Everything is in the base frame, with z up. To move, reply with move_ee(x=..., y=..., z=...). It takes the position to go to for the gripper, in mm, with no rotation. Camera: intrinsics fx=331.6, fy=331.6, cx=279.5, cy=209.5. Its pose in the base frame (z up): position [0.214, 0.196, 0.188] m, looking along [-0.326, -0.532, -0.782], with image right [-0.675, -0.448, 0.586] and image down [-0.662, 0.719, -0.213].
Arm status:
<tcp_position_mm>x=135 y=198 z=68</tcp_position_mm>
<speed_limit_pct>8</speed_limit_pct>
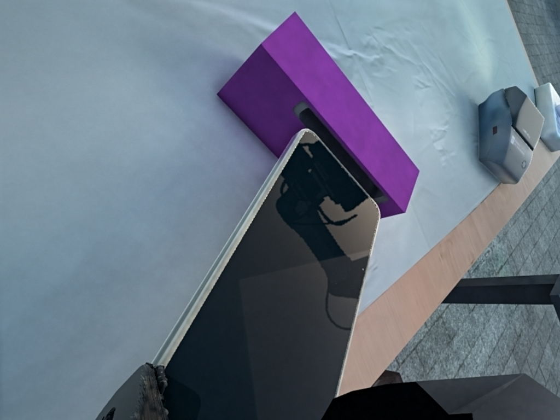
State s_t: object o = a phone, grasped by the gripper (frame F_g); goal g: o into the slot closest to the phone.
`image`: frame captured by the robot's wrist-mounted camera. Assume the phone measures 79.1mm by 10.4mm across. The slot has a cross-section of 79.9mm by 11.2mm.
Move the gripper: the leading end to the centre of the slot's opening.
move_ee(x=140, y=188, z=68)
